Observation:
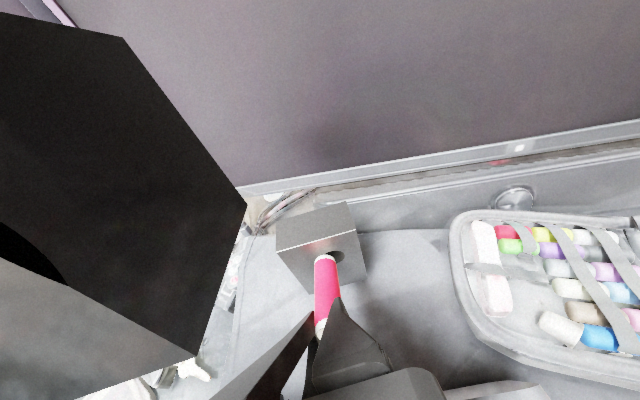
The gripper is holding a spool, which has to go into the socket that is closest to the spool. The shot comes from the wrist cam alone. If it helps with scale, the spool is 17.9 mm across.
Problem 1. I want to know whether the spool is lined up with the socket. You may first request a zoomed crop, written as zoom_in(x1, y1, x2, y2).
zoom_in(270, 230, 390, 350)
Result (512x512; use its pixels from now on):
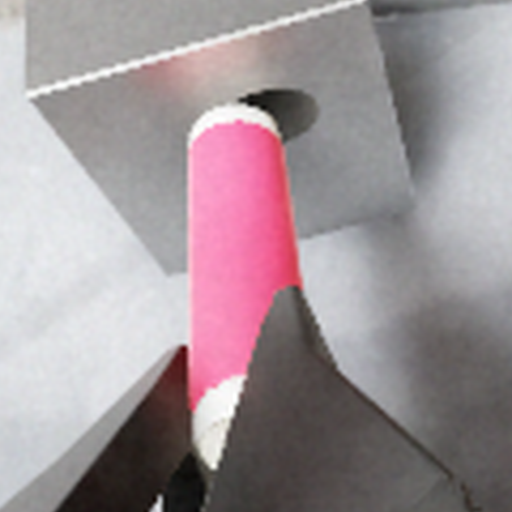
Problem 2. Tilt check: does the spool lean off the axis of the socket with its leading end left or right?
Right
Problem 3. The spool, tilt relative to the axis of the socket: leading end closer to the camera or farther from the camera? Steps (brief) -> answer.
If it were straight, the spool would be seen about 60° from end-on
It's seen about 43° from end-on
Its tail end leans 60 - 43 = 17° closer to the camera, so its leading end points farther from the camera
So: Farther
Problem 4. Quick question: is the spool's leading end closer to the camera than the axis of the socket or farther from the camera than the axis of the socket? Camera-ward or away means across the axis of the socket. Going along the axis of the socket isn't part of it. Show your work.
Leading end at (234, 137), socket at (267, 119)
Gap along the axis ≈ 5.1 mm
Pushed straight in, it lands at (230, 114)
Its miss has a component of 12.5 px closer to the camera
Scale that way ≈ 2.74 px/mm
Offset = 12.5 / 2.74 = 4.6 mm
So: Closer
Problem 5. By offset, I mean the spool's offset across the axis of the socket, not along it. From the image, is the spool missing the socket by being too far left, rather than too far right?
Yes
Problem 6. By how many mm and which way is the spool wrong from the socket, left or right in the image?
7.1 mm left
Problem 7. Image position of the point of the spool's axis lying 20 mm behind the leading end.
(241, 221)
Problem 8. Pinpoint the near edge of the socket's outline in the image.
(262, 90)
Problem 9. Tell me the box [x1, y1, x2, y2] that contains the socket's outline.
[216, 88, 319, 147]
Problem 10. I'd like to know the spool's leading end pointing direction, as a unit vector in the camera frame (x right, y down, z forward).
[-0.03, -0.45, 0.89]
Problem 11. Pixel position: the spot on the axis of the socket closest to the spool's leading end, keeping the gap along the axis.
(273, 142)
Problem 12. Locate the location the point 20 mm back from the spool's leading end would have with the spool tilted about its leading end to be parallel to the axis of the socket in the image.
(253, 239)
